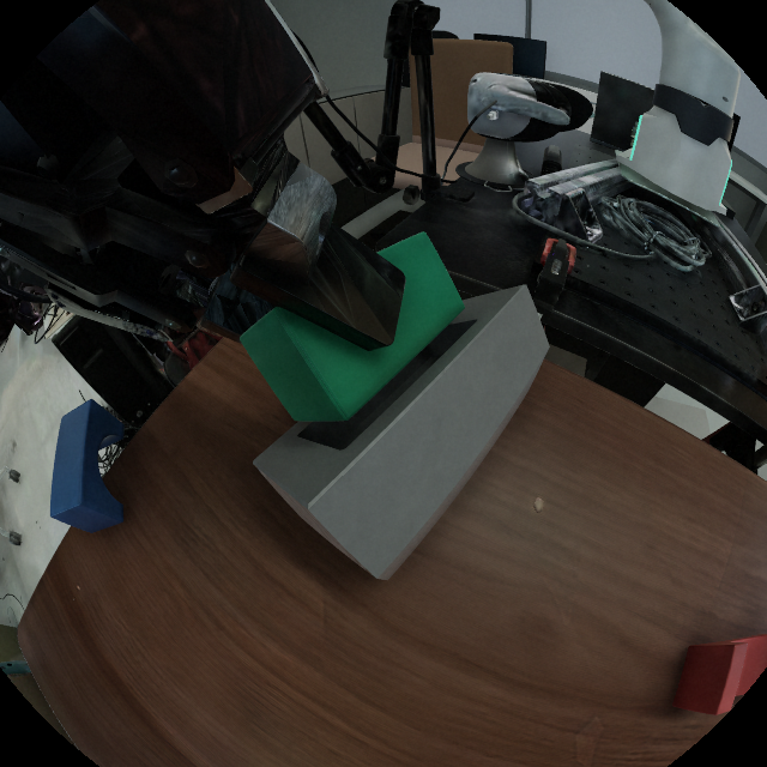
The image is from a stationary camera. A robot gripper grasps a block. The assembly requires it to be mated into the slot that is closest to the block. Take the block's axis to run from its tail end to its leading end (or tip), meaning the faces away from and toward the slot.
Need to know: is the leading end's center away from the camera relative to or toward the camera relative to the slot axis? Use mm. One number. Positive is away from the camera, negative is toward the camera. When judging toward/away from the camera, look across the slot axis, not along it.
1.3
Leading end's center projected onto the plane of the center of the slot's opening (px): (393, 371)
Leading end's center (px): (387, 360)
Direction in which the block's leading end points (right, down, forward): [0.48, 0.82, 0.31]
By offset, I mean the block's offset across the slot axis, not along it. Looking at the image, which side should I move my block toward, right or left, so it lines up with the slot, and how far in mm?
Left, 1.2 mm
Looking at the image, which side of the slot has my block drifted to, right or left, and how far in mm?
Right, 1.2 mm
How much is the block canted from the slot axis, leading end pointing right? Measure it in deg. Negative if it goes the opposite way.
-0.5
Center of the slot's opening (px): (390, 375)
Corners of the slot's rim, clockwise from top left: (296, 435), (418, 331), (479, 318), (342, 451)
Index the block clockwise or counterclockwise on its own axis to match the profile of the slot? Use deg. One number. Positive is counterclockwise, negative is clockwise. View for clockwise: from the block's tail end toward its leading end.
-6.1
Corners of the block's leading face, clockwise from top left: (294, 422), (408, 325), (467, 307), (348, 423)
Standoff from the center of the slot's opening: 4.2 mm
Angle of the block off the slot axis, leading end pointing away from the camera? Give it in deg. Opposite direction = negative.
-1.3
